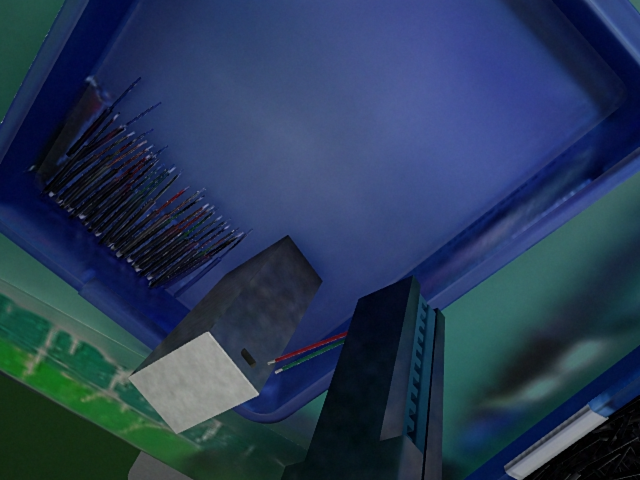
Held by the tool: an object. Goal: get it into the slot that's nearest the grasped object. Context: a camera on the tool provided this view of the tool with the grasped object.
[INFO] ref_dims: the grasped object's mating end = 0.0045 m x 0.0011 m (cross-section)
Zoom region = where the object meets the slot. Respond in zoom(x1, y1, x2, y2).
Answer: zoom(200, 300, 370, 470)
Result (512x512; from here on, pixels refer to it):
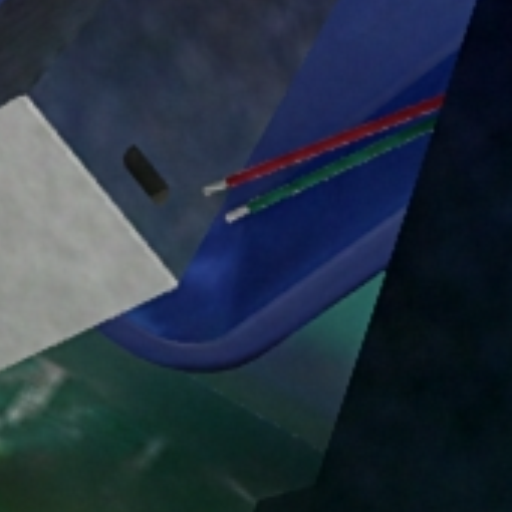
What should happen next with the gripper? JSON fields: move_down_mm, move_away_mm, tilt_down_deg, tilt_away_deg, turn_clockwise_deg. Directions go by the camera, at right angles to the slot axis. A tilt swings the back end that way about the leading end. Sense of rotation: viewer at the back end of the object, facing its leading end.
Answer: {"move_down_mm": -5.7, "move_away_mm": 2.1, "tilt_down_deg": -3, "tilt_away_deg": 4, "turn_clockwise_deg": 4}
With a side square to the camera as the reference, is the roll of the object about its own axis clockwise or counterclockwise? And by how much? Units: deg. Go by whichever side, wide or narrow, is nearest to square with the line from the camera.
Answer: 28.3° counterclockwise
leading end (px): (216, 204)
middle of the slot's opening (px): (146, 175)
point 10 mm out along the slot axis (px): (217, 138)
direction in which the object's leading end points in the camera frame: [-0.75, 0.42, 0.50]
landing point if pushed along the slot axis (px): (158, 232)
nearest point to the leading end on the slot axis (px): (202, 146)
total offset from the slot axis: 6.1 mm
